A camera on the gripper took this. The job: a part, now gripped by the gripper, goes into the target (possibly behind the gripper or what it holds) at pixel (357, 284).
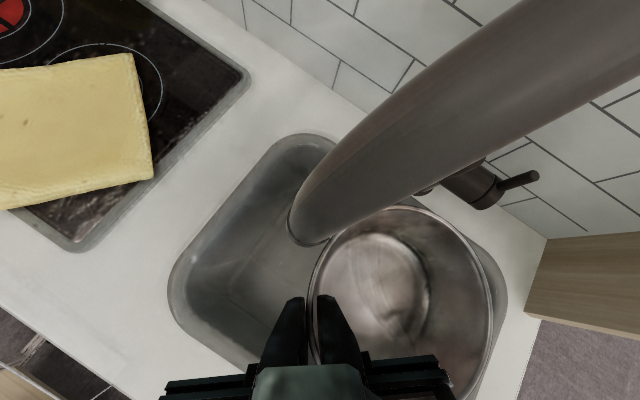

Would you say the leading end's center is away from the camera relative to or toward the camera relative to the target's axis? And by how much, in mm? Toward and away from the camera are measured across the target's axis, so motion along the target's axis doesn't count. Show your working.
Leading end at (371,292), target at (357,284)
Gap along the axis ≈ 5.9 mm
Pushed straight in, it lands at (368,292)
Its miss has a component of 12.0 px away from the camera
Scale that way ≈ 1.25 px/mm
Offset = 12.0 / 1.25 = 9.6 mm
=> 9.6 mm away
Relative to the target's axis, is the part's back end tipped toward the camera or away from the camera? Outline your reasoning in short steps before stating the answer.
If it were straight, the part would be seen about 21° from end-on
It's seen about 25° from end-on
Its back end leans 25 - 21 = 4° away from the camera, so its leading end points toward the camera
=> away
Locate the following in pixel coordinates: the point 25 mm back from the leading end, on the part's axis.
(386,299)
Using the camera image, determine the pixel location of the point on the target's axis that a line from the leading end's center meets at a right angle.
(360,285)
